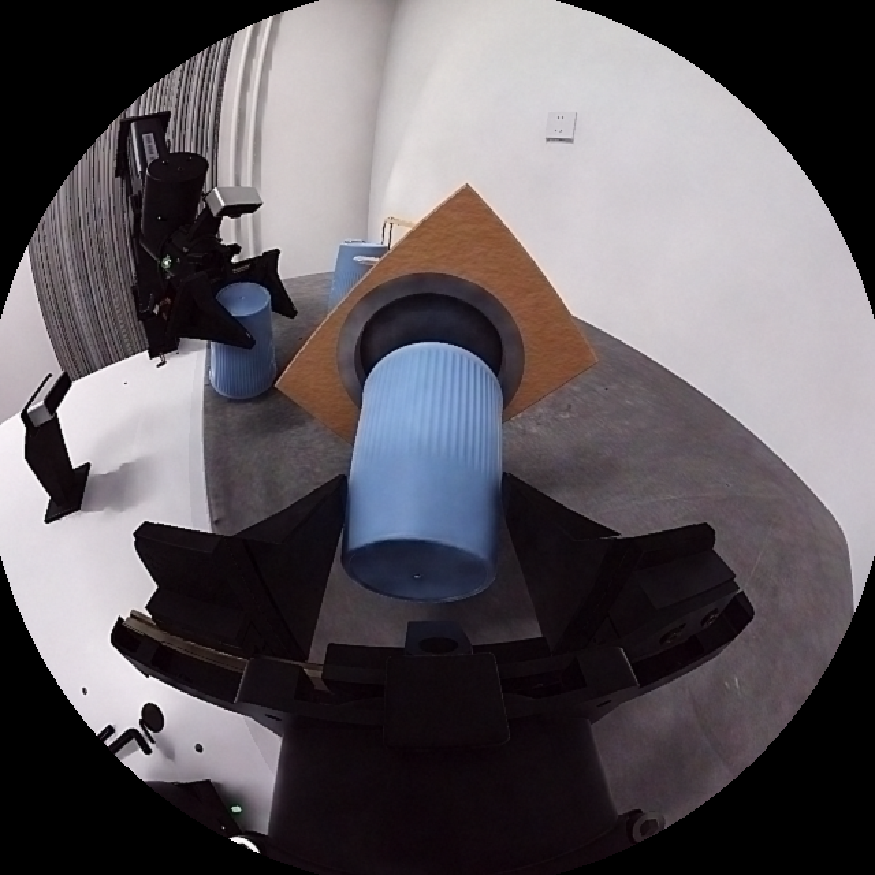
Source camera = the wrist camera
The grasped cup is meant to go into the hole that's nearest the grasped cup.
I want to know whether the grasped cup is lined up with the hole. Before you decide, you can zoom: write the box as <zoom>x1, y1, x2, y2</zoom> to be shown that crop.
<zoom>220, 230, 690, 700</zoom>
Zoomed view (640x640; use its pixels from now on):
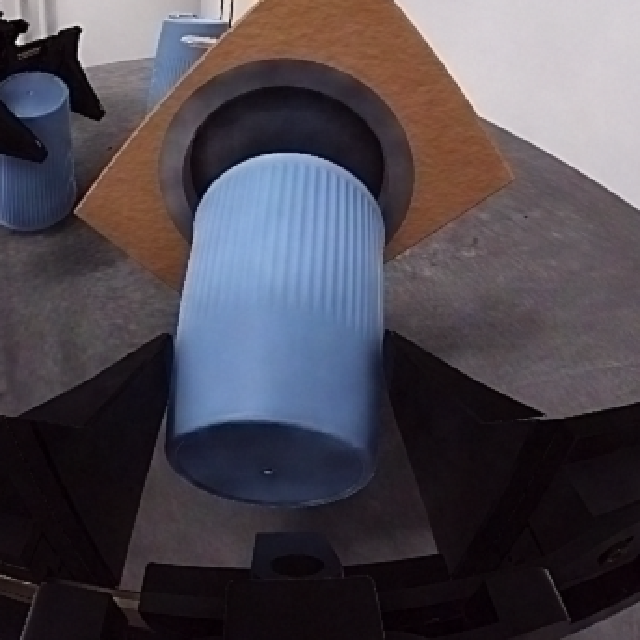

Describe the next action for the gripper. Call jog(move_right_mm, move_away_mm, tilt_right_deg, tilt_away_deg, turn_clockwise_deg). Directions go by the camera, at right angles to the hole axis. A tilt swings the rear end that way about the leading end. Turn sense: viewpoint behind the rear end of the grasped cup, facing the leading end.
jog(-4.2, -23.7, 0, 1, 0)
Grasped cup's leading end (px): x=288, y=240
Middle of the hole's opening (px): x=284, y=187
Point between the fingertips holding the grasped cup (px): x=279, y=350
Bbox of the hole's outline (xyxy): [183, 86, 388, 268]
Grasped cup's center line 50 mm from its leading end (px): x=281, y=322
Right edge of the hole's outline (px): x=386, y=199
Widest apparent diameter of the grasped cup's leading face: 190 px
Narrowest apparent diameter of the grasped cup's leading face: 157 px
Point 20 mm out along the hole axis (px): x=281, y=212
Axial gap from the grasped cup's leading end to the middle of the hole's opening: 4.8 mm
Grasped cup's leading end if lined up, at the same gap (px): x=283, y=192
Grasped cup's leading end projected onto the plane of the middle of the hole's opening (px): x=289, y=234
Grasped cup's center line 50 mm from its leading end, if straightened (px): x=282, y=323
